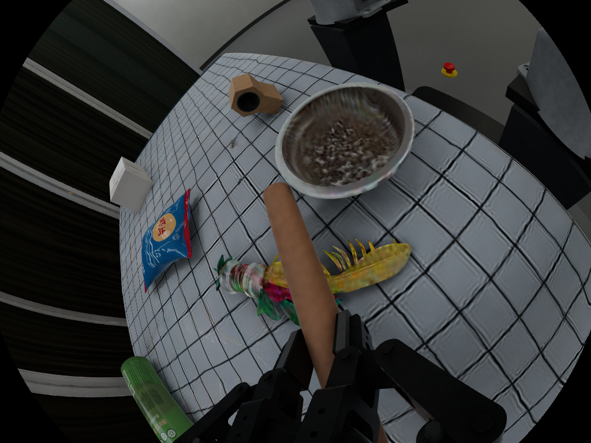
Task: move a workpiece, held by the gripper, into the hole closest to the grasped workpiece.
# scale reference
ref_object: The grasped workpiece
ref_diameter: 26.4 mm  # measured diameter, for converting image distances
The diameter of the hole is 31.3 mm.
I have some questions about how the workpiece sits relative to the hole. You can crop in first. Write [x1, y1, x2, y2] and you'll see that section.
[130, 50, 400, 320]
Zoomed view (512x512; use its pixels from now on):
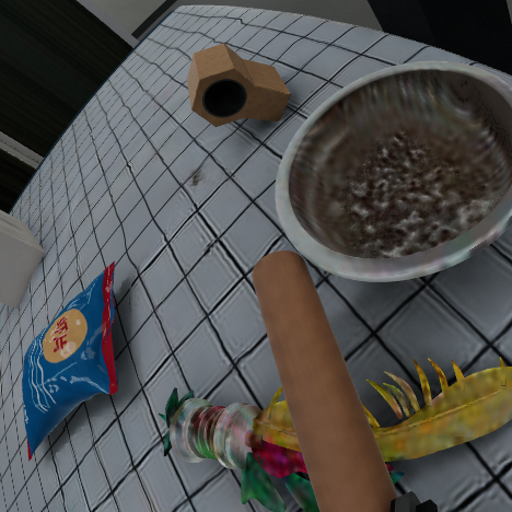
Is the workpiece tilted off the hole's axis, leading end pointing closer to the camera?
No
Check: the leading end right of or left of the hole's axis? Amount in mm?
Left, 0.4 mm
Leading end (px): [278, 270]
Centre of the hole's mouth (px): [224, 98]
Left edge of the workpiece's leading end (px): [252, 279]
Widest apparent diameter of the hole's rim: 41 px
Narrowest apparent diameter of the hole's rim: 34 px
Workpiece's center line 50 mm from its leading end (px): [307, 356]
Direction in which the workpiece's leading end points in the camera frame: [-0.28, -0.77, 0.58]
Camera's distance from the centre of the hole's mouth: 33.4 cm
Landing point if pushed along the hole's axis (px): [224, 99]
